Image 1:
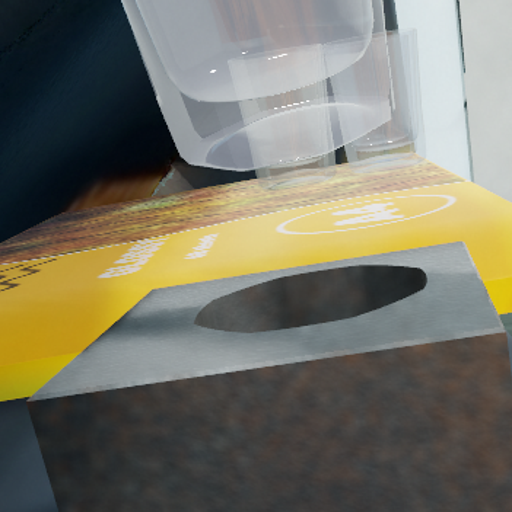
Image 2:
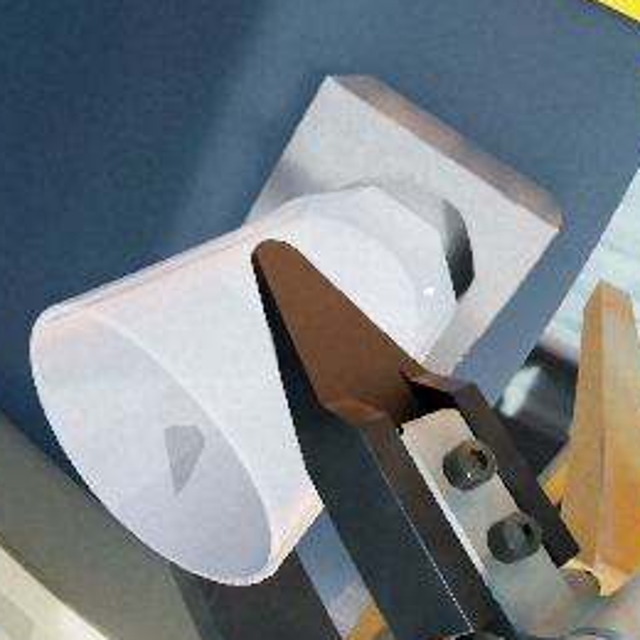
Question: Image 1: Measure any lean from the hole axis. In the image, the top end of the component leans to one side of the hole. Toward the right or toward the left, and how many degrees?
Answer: Toward the left, 4°
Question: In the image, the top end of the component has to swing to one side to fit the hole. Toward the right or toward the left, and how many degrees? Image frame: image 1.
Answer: Toward the right, 4°
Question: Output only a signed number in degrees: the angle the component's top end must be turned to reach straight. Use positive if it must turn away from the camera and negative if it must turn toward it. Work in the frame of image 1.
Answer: 13
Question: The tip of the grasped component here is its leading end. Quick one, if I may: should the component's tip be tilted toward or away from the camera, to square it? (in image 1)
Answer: Toward
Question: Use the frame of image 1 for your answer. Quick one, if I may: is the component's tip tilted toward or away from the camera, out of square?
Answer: Away
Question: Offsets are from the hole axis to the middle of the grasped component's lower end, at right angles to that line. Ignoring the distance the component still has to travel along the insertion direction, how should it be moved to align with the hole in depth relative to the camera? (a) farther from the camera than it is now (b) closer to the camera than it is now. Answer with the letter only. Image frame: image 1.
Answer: b
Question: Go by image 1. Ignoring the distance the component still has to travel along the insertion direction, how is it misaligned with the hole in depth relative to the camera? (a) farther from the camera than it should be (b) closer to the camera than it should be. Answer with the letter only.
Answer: a
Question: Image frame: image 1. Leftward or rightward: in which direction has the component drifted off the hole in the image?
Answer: Rightward
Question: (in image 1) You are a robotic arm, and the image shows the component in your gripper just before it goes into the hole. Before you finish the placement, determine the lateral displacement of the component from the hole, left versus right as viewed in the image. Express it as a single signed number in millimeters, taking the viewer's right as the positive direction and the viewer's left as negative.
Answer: +2.0 mm
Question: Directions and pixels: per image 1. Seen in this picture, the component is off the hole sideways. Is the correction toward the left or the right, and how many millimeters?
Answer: Toward the left, 2.0 mm
